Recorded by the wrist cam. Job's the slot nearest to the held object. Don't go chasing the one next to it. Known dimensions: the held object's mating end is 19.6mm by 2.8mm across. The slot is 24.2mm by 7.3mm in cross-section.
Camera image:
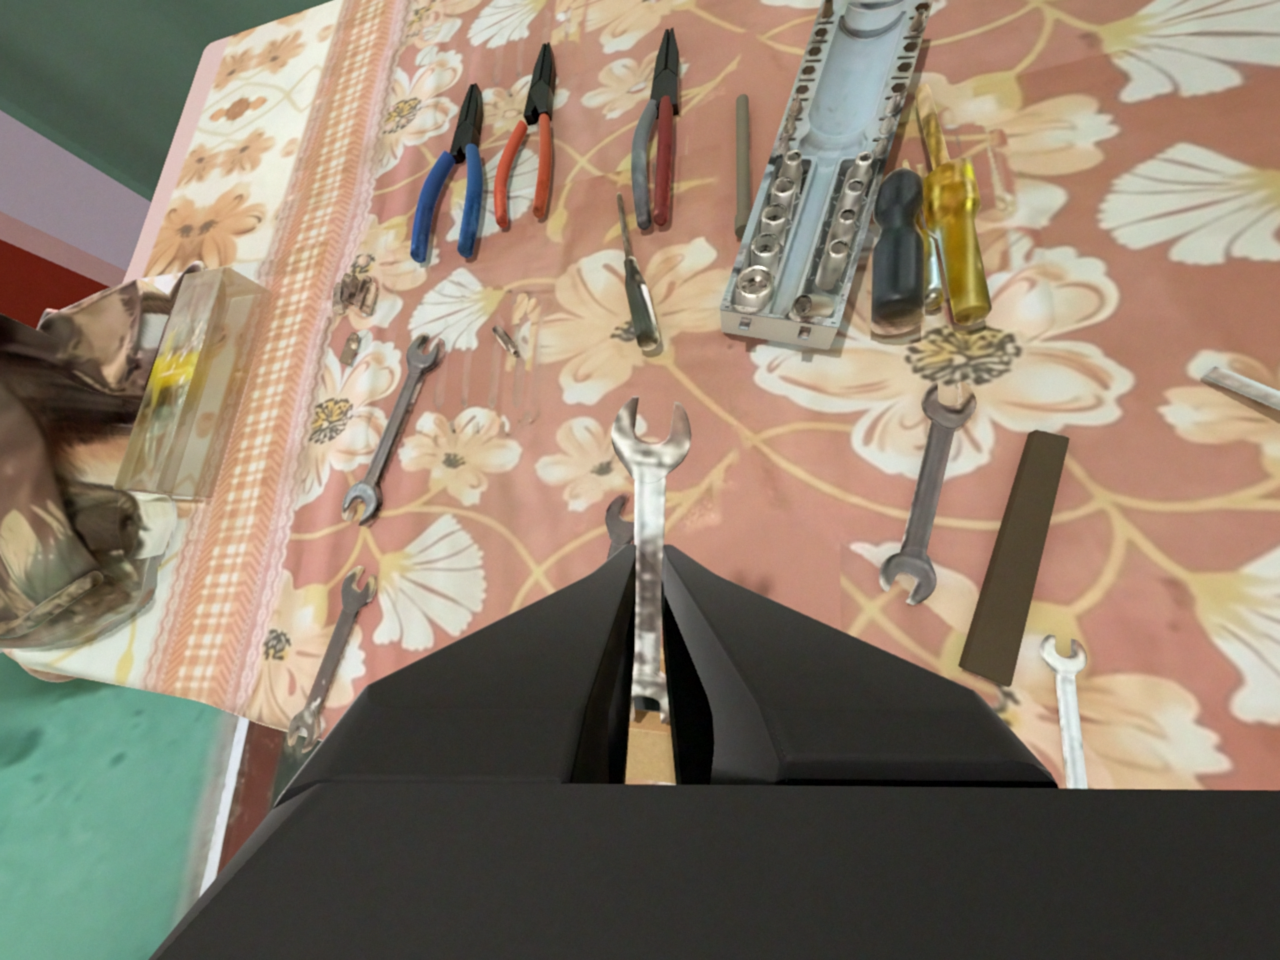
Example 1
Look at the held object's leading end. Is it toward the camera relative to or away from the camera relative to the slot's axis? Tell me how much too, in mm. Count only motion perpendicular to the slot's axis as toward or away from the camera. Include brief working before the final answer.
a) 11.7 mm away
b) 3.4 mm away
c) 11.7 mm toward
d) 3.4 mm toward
Leading end at [646, 719], slot at [645, 701]
Gap along the axis ≈ 3.5 mm
Pushed straight in, it lands at [647, 729]
Its miss has a component of 27.7 px toward the camera
Scale that way ≈ 2.37 px/mm
Offset = 27.7 / 2.37 = 11.7 mm
Final answer: c

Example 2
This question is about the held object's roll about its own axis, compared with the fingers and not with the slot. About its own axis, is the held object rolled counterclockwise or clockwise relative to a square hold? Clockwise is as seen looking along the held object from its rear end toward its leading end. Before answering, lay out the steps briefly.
Across its leading end, its midline runs from [625, 717] to [667, 722]
Square in the fingers, that would run from [625, 719] to [667, 720]
So it's rolled about 6° clockwise
Final answer: clockwise

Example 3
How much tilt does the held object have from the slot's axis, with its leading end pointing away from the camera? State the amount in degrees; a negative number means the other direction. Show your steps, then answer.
Leading end at [646, 719]
50 mm back along its center line: [650, 587]
If it were straight, that would be at [632, 574]
The difference has a component of 12.3 px toward the camera
At about 1.59 px/mm, that's 12.3 / 1.59 = 7.7 mm
Its rear end leans asin(7.7 / 50) = 9° that way, so its leading end points away from the camera
Final answer: +9

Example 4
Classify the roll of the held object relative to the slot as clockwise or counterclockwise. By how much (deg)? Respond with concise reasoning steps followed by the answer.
Across its leading end, its midline runs from [625, 717] to [667, 722]
Matched to the slot, that would run from [625, 715] to [667, 724]
So it's rolled about 7° counterclockwise
Final answer: counterclockwise, 7 deg
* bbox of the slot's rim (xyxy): [609, 690, 681, 713]
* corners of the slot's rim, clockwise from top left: [615, 690], [681, 697], [678, 713], [609, 705]
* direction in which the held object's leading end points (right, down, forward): [-0.02, 0.94, 0.34]
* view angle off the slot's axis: 49 deg
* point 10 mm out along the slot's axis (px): [643, 676]
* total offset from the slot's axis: 11.7 mm
